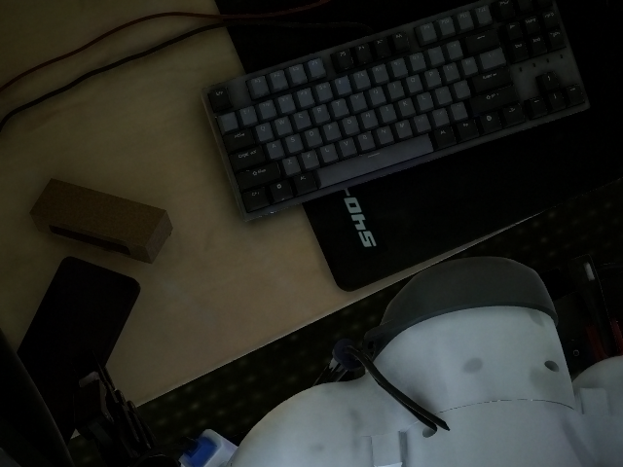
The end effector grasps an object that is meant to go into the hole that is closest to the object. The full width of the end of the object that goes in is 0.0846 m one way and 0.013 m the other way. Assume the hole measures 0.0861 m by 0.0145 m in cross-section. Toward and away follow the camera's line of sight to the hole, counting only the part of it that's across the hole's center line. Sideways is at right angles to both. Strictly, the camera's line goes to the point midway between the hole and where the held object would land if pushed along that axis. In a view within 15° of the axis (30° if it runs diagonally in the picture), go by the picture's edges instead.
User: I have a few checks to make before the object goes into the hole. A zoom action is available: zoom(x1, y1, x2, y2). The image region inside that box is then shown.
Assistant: zoom(0, 140, 290, 430)
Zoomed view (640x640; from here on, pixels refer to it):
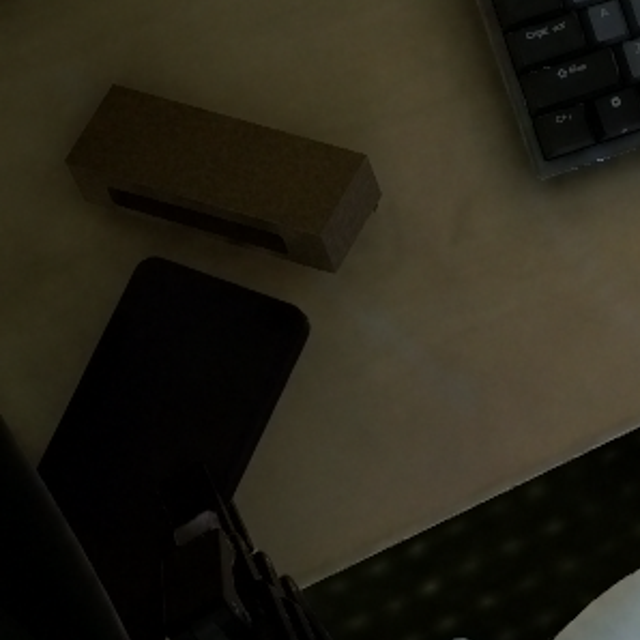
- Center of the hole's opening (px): [196, 219]
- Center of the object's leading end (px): [229, 283]
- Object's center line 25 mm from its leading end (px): [203, 337]
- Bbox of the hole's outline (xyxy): [107, 189, 288, 251]
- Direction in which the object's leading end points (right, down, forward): [0.40, -0.89, 0.23]
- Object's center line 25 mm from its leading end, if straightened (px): [201, 330]
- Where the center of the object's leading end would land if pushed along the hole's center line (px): [249, 249]
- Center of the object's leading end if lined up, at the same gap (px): [176, 253]

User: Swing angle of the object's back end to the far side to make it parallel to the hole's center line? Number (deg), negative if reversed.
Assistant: -15

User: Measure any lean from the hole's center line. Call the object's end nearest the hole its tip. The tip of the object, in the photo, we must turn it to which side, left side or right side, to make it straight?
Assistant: right

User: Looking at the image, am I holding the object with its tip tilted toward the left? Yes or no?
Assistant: Yes
